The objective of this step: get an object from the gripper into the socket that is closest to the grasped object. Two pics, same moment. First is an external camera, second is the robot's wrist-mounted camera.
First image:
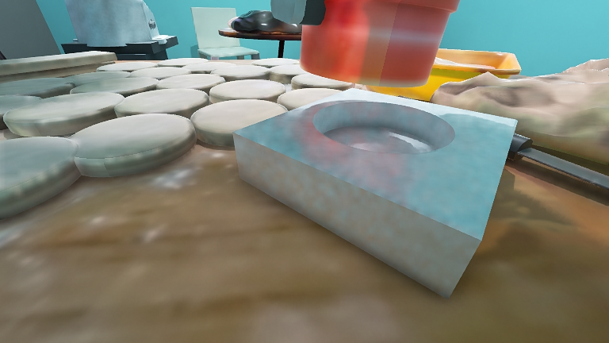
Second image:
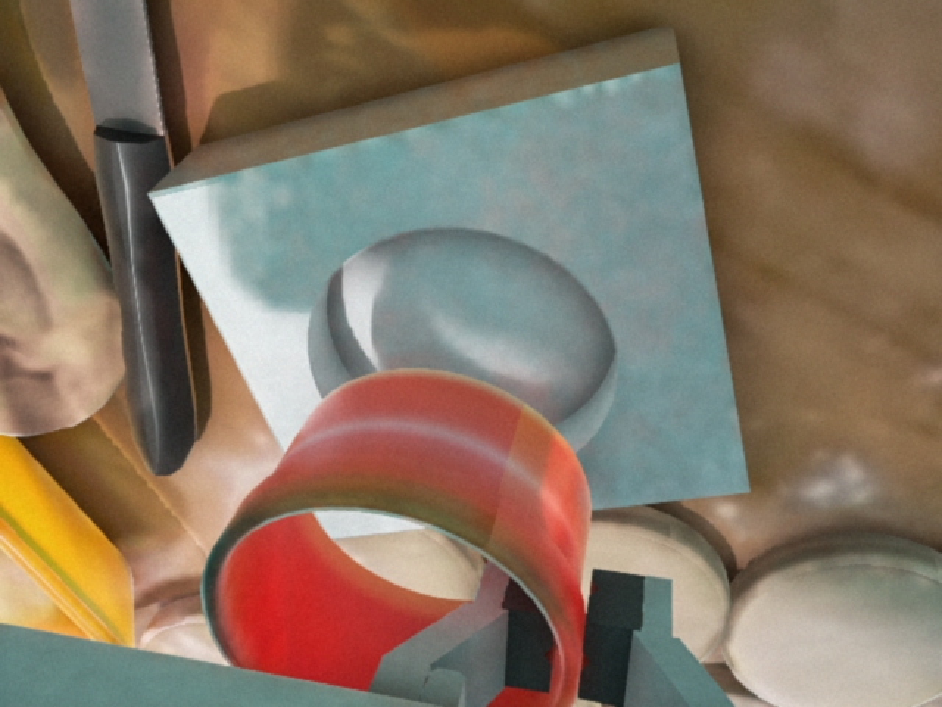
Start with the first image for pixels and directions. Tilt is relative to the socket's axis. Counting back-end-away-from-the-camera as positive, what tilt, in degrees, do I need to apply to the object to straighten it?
-2 degrees
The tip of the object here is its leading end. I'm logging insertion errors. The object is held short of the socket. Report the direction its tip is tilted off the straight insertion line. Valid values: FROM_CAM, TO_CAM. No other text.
TO_CAM
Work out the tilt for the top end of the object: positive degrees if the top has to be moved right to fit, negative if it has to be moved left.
-4°
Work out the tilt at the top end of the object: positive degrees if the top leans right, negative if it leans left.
+4°
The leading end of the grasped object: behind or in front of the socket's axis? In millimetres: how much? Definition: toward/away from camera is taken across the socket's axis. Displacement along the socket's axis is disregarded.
14 mm behind
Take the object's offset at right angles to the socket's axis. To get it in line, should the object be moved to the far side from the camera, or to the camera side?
To the camera side, 14 mm.
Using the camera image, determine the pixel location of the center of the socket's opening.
(379, 121)
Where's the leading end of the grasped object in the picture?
(361, 71)
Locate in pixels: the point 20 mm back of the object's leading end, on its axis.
(370, 27)
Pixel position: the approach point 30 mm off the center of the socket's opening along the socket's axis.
(391, 58)
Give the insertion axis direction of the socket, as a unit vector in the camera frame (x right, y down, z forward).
[-0.01, 0.84, 0.54]
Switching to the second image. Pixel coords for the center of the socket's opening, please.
(459, 368)
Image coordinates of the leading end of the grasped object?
(438, 495)
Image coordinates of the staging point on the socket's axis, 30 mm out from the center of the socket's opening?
(436, 457)
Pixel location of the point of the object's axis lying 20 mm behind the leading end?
(414, 563)
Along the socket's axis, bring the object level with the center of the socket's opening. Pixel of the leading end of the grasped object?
(453, 433)
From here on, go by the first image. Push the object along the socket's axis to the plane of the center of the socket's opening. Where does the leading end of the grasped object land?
(356, 110)
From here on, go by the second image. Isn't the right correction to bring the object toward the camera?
Yes
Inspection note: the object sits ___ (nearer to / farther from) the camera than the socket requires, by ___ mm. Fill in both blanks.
Farther from, 19 mm
